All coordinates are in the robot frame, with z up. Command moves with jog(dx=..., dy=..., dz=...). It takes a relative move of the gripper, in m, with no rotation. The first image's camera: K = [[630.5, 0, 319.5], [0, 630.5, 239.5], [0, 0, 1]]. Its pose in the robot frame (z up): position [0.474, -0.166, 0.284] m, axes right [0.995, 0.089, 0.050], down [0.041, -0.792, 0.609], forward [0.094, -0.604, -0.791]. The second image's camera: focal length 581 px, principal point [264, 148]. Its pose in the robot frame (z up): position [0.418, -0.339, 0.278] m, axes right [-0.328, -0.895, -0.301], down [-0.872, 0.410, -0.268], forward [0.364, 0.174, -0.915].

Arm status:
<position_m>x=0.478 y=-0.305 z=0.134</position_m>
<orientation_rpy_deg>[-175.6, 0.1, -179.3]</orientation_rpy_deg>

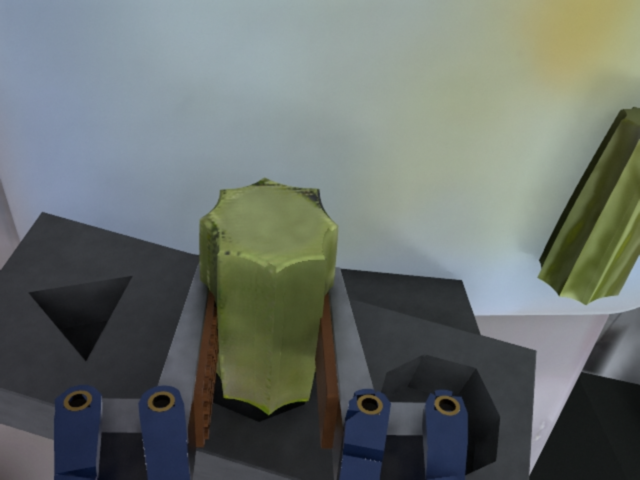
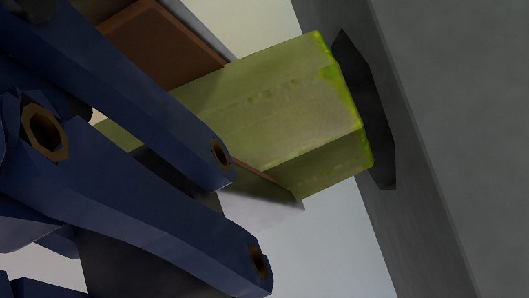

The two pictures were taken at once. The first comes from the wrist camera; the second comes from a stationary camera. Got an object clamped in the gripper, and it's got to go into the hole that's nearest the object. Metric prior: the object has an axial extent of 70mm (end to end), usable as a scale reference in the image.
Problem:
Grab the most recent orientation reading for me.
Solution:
[-175.6, 0.1, -179.3]

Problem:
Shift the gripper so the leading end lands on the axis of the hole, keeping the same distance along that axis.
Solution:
jog(dx=-0.003, dy=0.001, dz=-0.004)

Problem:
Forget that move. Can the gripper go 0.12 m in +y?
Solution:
jog(dx=0.000, dy=0.120, dz=0.000)
